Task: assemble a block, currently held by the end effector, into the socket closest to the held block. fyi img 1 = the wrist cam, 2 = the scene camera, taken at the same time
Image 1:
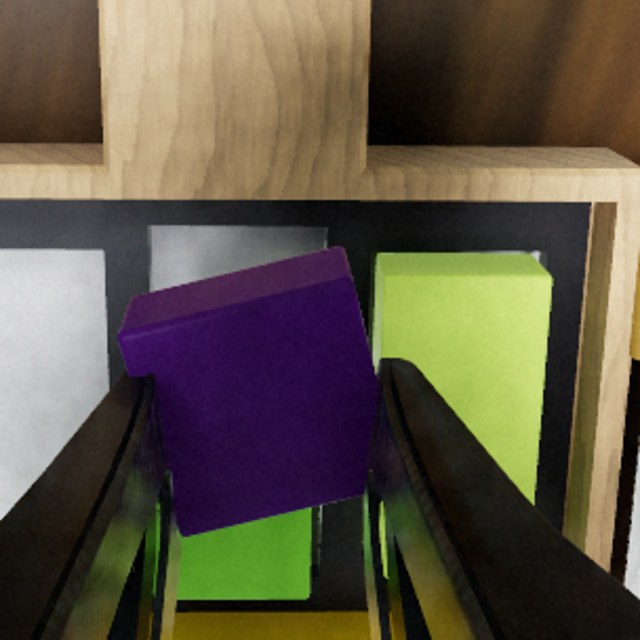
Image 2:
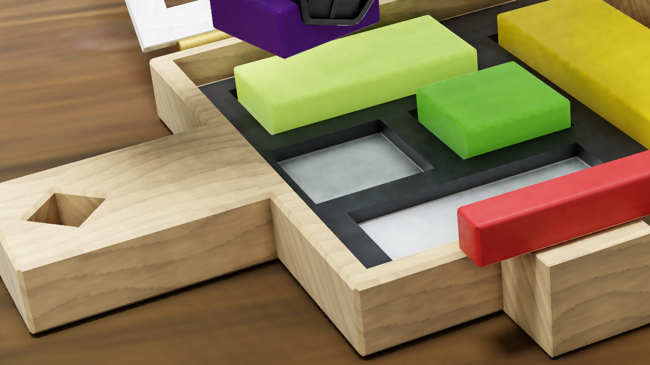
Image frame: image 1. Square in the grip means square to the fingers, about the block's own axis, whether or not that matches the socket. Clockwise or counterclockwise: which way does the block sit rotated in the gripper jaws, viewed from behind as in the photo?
Counterclockwise

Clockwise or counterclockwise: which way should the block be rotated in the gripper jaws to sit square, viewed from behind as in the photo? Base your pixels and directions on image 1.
Clockwise

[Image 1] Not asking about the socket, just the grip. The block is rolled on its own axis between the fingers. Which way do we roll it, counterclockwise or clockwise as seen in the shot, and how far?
Clockwise, 13°

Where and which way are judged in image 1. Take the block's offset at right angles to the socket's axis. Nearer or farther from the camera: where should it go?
farther

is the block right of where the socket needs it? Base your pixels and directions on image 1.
yes

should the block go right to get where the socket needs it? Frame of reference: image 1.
no

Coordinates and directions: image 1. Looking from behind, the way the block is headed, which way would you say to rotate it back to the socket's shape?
Clockwise.

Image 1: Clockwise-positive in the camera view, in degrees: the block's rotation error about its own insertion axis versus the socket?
-15°

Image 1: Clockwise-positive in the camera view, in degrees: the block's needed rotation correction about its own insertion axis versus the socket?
15°
